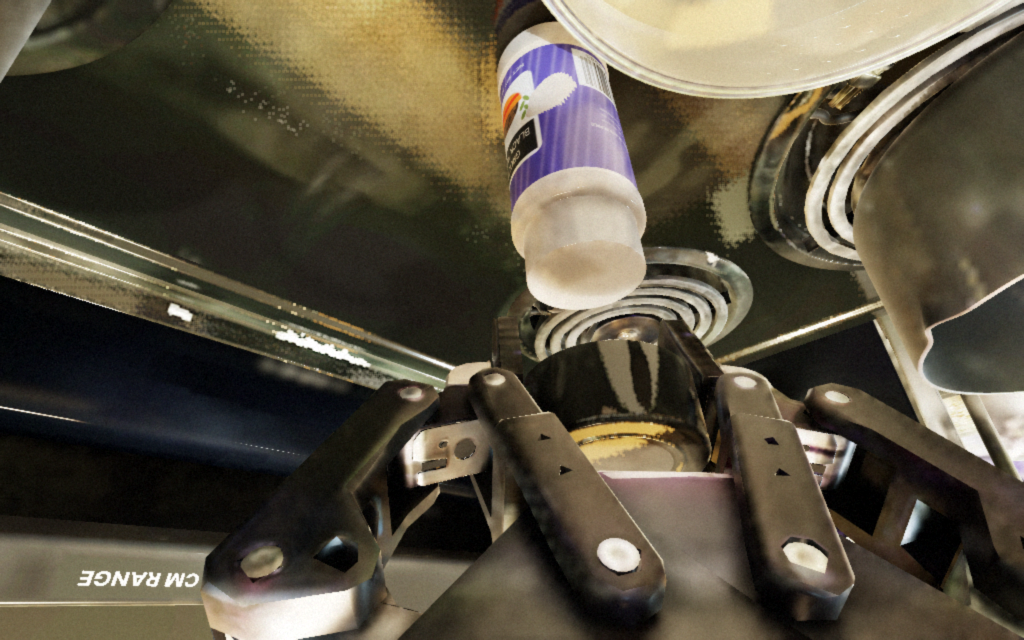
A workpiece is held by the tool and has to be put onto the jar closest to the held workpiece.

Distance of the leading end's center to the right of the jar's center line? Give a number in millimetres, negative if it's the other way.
0.0

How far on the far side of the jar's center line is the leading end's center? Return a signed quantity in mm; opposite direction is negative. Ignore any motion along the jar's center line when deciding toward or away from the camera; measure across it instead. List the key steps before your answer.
Leading end at x=605, y=392, jar at x=586, y=279
Gap along the axis ≈ 44.1 mm
Pushed straight on, it lands at x=582, y=256
Its miss has a component of 23.4 px to the near side
Scale that way ≈ 1.85 px/mm
Offset = 23.4 / 1.85 = 12.6 mm
=> -12.6

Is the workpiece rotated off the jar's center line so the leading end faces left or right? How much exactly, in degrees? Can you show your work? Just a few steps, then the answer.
Leading end at x=605, y=392
20 mm back along its center line: x=615, y=464
If it were straight, that would be at x=618, y=469
The difference has a component of 1.8 px left
At about 4.27 px/mm, that's 1.8 / 4.27 = 0.4 mm
Its rear end leans asin(0.4 / 20) = 1° that way, so its leading end points right
=> right, 1°

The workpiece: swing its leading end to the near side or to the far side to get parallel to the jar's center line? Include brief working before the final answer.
Leading end at x=605, y=392
20 mm back along its center line: x=615, y=464
If it were straight, that would be at x=618, y=469
The difference has a component of 4.0 px to the near side
At about 1.09 px/mm, that's 4.0 / 1.09 = 3.7 mm
Its rear end leans asin(3.7 / 20) = 11° that way, so its leading end points to the far side
=> near side

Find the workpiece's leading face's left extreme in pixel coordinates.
x=521, y=402
